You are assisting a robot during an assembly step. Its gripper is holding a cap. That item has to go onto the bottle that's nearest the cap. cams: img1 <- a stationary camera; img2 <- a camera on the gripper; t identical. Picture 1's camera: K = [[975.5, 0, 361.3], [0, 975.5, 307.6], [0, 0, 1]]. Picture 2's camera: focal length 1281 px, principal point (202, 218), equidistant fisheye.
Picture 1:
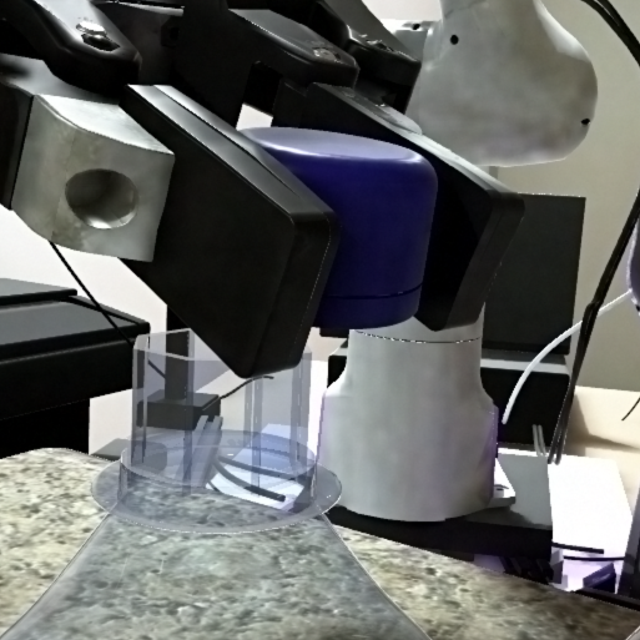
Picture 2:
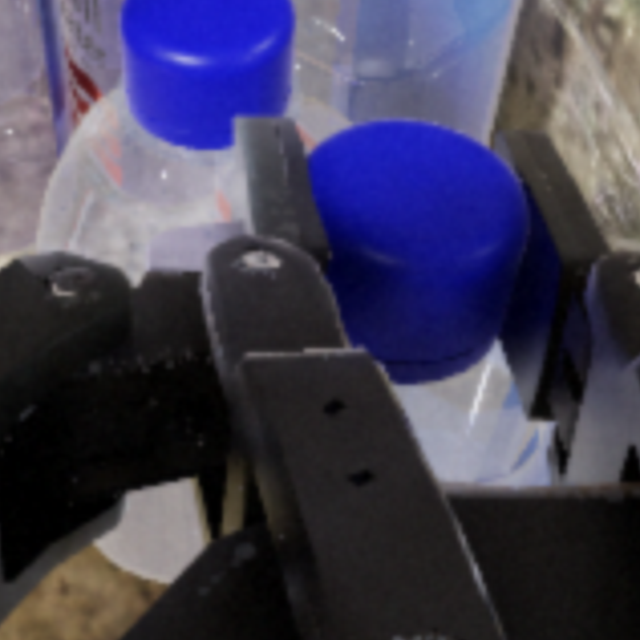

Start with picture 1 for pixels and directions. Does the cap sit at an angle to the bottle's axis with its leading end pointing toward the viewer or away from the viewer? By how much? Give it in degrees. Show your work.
If it were straight, the cap would be seen about 83° from end-on
It's seen about 74° from end-on
Its upper end leans 83 - 74 = 9° toward the viewer, so its leading end points away from the viewer
Final answer: 9° away
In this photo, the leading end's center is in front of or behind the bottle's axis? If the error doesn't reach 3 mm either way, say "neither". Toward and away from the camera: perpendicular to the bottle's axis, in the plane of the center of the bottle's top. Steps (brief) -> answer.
Picture 1: leading end at (311, 293), bottle at (223, 343)
Picture 2: leading end at (392, 301), bottle at (478, 347)
Let g be the gap along the axis, d the offset away from picture 1's camera, and s the offset to the right in picture 1
s ≈ 11.3 mm
In picture 1 it looks 7.1 mm out along the axis: 0.98 g + 0.18 d - 0.01 s = 7.1
In picture 2 it looks 2.5 mm out along the axis: 0.57 g - 0.78 d + 0.28 s = 2.5
Solving: g = 6.4 mm, d = 5.5 mm
Final answer: behind
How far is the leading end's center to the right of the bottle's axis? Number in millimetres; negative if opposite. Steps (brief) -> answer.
Leading end at (311, 293), bottle at (223, 343)
Gap along the axis ≈ 6.3 mm
Pushed straight on, it lands at (309, 339)
Its miss has a component of 85.2 px to the right
Scale that way ≈ 7.53 px/mm
Offset = 85.2 / 7.53 = 11.3 mm
Final answer: 11.3
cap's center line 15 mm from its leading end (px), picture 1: (325, 185)
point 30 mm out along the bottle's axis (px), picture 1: (232, 108)
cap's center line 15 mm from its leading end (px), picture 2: (410, 215)
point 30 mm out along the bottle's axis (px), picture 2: (520, 206)
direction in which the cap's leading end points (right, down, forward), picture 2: [-0.05, 0.74, 0.67]
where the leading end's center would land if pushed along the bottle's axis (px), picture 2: (386, 328)
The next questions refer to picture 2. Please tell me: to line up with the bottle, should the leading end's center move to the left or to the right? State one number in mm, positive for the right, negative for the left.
12.5
